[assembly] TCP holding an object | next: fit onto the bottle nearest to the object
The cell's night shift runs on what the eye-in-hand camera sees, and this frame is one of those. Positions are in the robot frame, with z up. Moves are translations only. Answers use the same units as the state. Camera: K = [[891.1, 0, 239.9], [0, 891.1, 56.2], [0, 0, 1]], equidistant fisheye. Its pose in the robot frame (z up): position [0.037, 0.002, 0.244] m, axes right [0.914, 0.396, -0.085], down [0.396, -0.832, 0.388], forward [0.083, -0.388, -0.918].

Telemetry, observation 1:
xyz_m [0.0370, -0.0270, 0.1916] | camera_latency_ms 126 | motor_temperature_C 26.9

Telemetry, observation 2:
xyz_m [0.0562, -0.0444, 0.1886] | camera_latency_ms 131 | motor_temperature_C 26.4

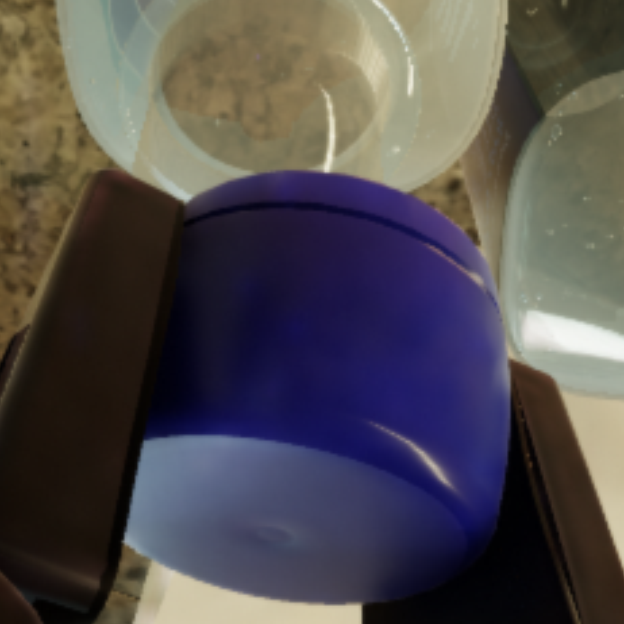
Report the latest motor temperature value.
26.4 C
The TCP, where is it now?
[0.0562, -0.0444, 0.1886]
